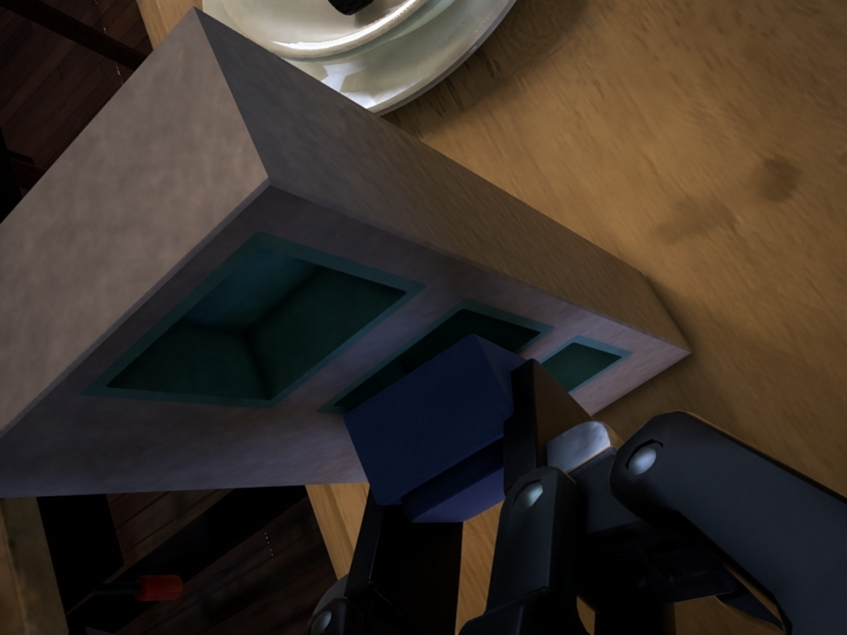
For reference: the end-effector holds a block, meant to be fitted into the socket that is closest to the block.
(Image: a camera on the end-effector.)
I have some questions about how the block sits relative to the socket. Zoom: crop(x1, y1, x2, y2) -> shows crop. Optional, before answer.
crop(260, 250, 610, 600)
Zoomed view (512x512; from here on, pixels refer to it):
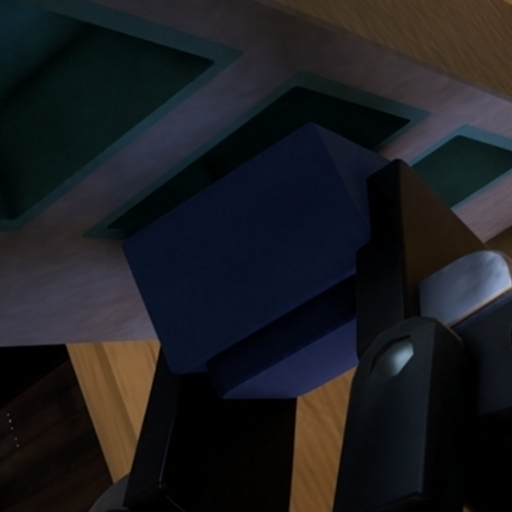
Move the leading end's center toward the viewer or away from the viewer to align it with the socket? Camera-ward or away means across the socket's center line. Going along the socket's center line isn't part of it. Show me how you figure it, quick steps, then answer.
Leading end at (264, 200), socket at (265, 171)
Gap along the axis ≈ 1.4 mm
Pushed straight in, it lands at (260, 191)
Its miss has a component of 15.6 px away from the viewer
Scale that way ≈ 2.47 px/mm
Offset = 15.6 / 2.47 = 6.3 mm
So: Toward
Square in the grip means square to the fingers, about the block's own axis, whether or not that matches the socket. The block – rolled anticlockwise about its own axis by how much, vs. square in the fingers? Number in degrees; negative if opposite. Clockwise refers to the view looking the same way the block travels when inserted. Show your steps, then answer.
Across its leading end, its midline runs from (177, 255) to (357, 142)
Square in the fingers, that would run from (183, 256) to (352, 140)
So it's rolled about 6° clockwise
So: -6
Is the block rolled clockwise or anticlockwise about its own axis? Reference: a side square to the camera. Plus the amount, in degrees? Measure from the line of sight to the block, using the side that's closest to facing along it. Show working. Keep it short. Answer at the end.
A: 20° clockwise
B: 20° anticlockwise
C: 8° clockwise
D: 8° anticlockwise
Across its leading end, its midline runs from (177, 255) to (357, 142)
Square to the camera, that would run from (163, 248) to (365, 152)
So it's rolled about 20° anticlockwise
So: B
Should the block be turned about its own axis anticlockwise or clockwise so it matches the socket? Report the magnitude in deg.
Anticlockwise, 7°
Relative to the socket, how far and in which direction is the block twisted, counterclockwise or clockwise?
It's twisted 7° clockwise.
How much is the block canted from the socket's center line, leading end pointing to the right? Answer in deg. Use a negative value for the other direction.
1
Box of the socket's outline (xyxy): [104, 85, 412, 239]
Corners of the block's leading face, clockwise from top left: (117, 243), (310, 119), (396, 161), (227, 265)
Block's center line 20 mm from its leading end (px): (325, 328)
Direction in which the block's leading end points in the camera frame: [-0.39, -0.82, 0.41]
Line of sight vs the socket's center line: 70°
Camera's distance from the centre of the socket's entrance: 16.1 cm
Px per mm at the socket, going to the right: 7.3
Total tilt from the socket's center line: 1°
